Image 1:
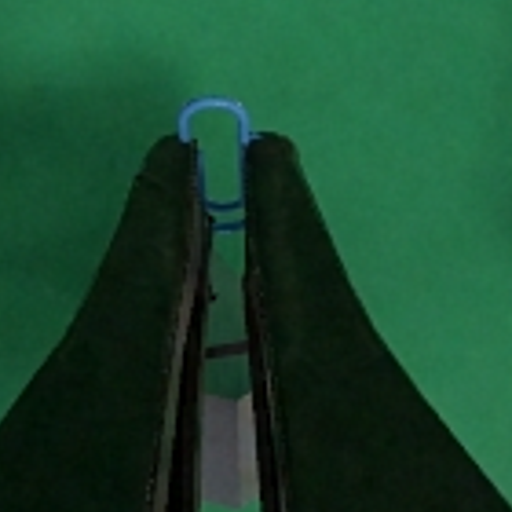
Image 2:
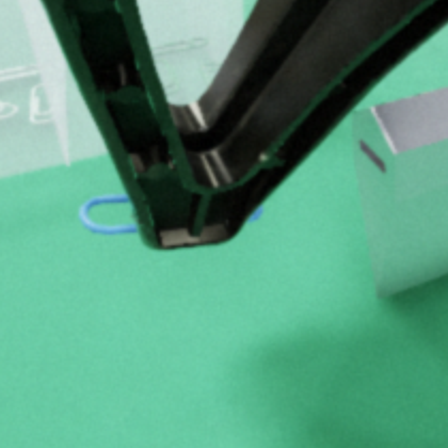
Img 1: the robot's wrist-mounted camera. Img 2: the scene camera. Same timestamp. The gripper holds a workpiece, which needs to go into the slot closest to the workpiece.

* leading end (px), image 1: (224, 230)
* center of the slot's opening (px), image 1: (222, 350)
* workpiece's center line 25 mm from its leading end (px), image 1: (219, 117)
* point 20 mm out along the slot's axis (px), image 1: (219, 248)
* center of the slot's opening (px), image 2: (371, 155)
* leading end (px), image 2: (262, 202)
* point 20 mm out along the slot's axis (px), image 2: (259, 188)
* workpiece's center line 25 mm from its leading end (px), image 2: (103, 211)
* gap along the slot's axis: 19 mm
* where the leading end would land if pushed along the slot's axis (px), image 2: (368, 170)
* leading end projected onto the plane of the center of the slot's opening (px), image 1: (226, 328)

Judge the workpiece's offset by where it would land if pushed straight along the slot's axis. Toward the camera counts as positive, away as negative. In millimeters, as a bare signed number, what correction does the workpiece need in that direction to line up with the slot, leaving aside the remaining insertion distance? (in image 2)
3

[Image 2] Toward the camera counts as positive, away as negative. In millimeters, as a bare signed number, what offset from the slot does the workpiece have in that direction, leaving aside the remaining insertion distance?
-3

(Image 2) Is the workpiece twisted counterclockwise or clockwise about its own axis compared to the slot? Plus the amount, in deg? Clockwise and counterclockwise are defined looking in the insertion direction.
clockwise, 12.4 deg

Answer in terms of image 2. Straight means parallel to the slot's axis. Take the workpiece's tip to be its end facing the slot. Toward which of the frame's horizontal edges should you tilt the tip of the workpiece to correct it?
Toward the top edge

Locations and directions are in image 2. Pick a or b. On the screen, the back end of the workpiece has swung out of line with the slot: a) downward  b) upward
b

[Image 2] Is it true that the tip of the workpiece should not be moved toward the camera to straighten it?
No

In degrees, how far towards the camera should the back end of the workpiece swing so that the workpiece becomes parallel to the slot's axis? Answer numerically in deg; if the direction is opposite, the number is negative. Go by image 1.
-18.5

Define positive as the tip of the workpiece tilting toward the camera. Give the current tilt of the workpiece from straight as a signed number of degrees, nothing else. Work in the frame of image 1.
-18.5
